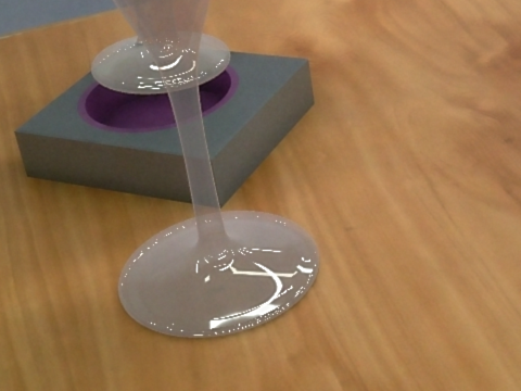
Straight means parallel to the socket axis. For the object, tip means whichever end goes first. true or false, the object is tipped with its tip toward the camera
true
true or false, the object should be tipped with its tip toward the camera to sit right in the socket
false
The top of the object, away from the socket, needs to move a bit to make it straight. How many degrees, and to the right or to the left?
4° to the left
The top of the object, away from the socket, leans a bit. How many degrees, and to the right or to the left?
4° to the right
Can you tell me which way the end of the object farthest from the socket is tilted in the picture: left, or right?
Right
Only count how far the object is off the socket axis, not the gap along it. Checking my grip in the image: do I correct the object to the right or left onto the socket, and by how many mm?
Left, 3.6 mm
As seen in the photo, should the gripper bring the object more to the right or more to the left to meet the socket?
It should bring it more to the left.
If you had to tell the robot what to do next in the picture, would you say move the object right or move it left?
I'd say move it left.
